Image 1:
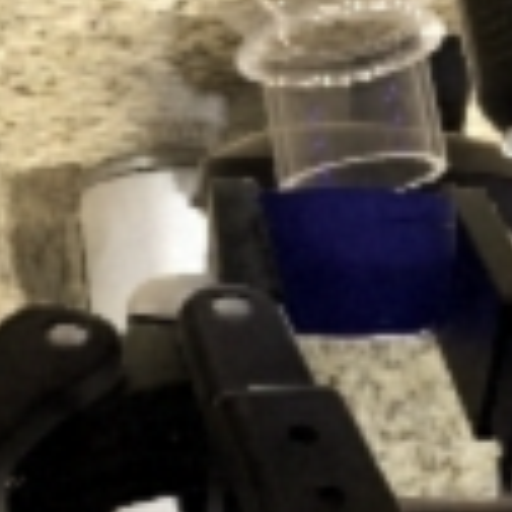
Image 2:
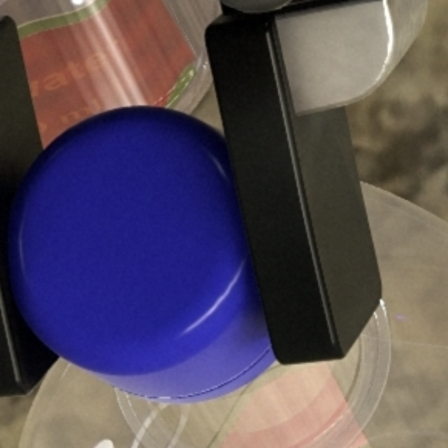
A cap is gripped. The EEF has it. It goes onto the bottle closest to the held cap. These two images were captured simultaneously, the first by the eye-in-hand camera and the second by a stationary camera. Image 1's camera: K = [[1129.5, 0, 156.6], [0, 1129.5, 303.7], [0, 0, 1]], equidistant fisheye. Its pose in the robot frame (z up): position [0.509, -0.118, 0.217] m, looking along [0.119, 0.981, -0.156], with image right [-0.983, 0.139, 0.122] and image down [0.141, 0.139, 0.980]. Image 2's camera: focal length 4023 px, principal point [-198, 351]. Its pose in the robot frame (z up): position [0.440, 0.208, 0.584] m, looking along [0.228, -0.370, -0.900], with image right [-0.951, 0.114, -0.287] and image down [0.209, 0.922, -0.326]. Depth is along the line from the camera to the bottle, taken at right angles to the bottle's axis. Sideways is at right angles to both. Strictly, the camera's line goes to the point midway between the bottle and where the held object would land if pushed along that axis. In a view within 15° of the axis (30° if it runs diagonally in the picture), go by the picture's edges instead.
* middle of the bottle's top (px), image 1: [363, 178]
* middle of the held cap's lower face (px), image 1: [352, 198]
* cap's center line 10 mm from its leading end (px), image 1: [351, 267]
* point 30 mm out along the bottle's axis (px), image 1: [394, 380]
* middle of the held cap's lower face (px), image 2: [186, 268]
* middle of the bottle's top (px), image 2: [214, 290]
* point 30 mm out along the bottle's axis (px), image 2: [157, 191]
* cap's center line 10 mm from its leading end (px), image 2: [154, 251]
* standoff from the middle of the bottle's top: 3.1 mm
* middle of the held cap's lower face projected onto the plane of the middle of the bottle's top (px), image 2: [191, 278]
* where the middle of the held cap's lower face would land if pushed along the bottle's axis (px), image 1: [349, 177]
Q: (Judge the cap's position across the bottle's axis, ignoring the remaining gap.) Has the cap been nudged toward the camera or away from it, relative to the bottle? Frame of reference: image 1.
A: Toward it
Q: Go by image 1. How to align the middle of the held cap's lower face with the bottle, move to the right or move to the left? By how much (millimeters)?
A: 2.0 mm right
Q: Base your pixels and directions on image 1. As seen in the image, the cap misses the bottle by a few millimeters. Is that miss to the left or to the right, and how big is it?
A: To the left, 2.0 mm
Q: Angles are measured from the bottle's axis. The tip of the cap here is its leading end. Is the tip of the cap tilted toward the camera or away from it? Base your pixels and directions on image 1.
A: toward
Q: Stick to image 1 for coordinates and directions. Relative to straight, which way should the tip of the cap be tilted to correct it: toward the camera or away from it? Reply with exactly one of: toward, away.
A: away
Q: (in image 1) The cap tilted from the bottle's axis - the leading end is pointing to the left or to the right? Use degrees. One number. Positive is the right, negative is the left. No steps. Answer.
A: 10.1
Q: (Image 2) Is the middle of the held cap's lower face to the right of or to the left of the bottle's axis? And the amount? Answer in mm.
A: 1.4 mm left
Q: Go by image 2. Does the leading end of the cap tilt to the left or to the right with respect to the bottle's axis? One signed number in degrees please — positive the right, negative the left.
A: 11.6
